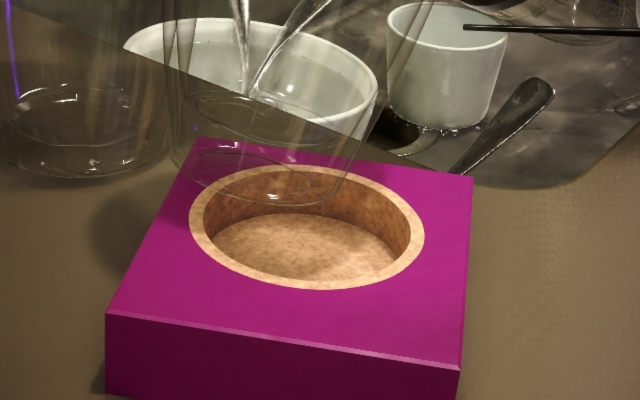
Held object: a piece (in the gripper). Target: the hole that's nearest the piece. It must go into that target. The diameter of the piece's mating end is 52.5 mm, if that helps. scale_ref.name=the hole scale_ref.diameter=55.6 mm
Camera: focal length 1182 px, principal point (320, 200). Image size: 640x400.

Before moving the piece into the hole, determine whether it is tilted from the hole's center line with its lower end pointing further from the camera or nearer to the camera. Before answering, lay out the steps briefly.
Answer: If it were straight, the piece would be seen about 61° from end-on
It's seen about 71° from end-on
Its upper end leans 71 - 61 = 10° further from the camera, so its lower end points nearer to the camera
Answer: nearer
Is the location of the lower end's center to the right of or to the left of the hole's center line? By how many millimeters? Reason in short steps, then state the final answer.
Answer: Lower end at (251, 176), hole at (307, 222)
Gap along the axis ≈ 5.8 mm
Pushed straight in, it lands at (250, 194)
Its miss has a component of 58.6 px to the left
Scale that way ≈ 3.69 px/mm
Offset = 58.6 / 3.69 = 15.9 mm
Answer: left, 15.9 mm
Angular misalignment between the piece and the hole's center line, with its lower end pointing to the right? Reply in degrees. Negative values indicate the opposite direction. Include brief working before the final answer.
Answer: Lower end at (251, 176)
30 mm back along its center line: (276, 71)
If it were straight, that would be at (259, 75)
The difference has a component of 16.8 px to the right
At about 3.82 px/mm, that's 16.8 / 3.82 = 4.4 mm
Its upper end leans asin(4.4 / 30) = 8° that way, so its lower end points to the left
Answer: -8
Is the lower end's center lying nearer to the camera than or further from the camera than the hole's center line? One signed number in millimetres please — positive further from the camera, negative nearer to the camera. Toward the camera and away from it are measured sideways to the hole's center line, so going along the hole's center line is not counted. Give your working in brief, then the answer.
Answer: Lower end at (251, 176), hole at (307, 222)
Gap along the axis ≈ 5.8 mm
Pushed straight in, it lands at (250, 194)
Its miss has a component of 22.6 px further from the camera
Scale that way ≈ 1.89 px/mm
Offset = 22.6 / 1.89 = 12.0 mm
Answer: 12.0
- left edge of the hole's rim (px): (202, 213)
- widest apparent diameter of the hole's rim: 208 px
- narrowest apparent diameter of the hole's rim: 109 px
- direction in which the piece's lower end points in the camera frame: [-0.24, 0.91, 0.34]
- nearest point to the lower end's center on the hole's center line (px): (308, 203)
